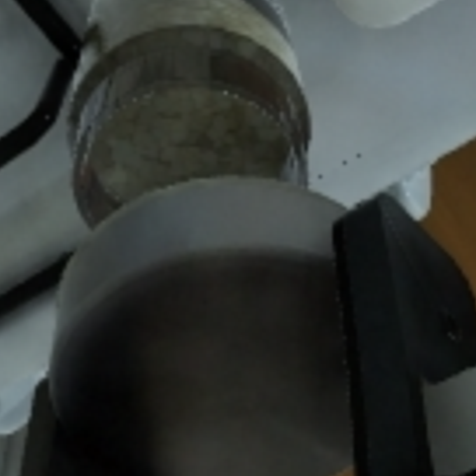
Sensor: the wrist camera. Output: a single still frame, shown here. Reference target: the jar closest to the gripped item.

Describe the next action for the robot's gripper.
Swing the gripped item's tail end 2.3° away from the camera, pivoting on its leading end. Shift the gripped item 4.9 mm left and 0.8 mm away from the camera. Then guide it straight on.

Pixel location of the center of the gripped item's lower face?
(229, 320)

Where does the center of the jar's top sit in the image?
(189, 184)

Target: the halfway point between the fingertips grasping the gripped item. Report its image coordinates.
(242, 315)

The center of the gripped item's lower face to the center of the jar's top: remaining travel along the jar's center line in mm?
32.7 mm

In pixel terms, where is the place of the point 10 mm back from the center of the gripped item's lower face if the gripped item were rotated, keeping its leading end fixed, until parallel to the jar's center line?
(233, 377)

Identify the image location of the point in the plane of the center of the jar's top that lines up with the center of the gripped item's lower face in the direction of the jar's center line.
(220, 179)
